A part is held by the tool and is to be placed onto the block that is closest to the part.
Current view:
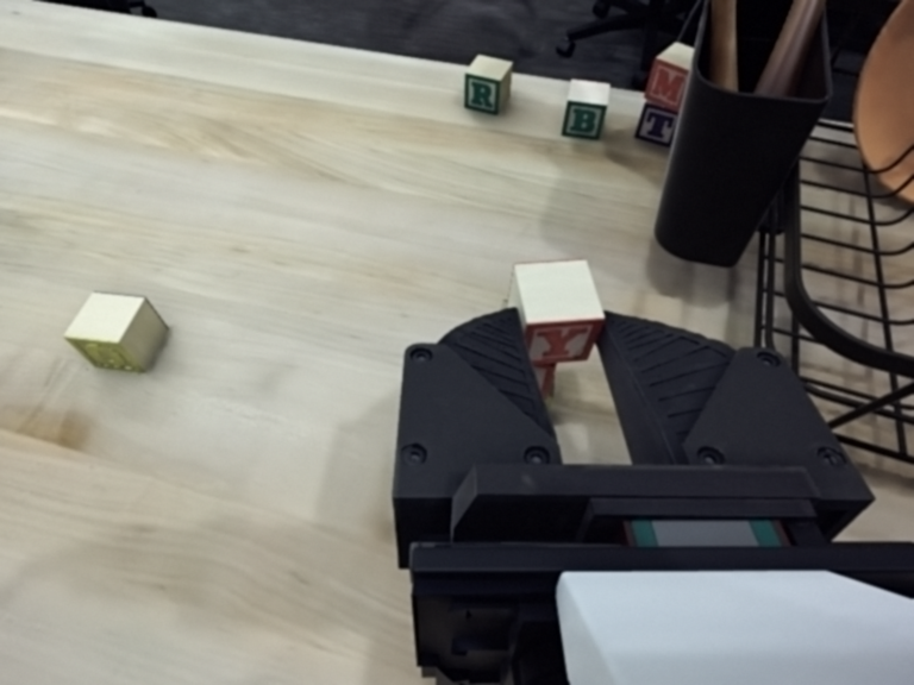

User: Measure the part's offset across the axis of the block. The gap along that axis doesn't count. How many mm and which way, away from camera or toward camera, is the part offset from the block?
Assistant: 2.3 mm toward the camera.
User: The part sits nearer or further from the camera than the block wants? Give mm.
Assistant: Nearer, 2.3 mm.
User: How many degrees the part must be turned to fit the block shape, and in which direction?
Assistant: 21° clockwise
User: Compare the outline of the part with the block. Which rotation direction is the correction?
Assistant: Clockwise
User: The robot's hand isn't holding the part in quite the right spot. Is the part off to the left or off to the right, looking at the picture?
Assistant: It's off to the right.
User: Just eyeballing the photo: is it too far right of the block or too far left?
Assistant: It's too far right.
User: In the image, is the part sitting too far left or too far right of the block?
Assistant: Right
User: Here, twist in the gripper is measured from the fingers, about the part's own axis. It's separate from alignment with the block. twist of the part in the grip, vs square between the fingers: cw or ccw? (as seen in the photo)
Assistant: ccw
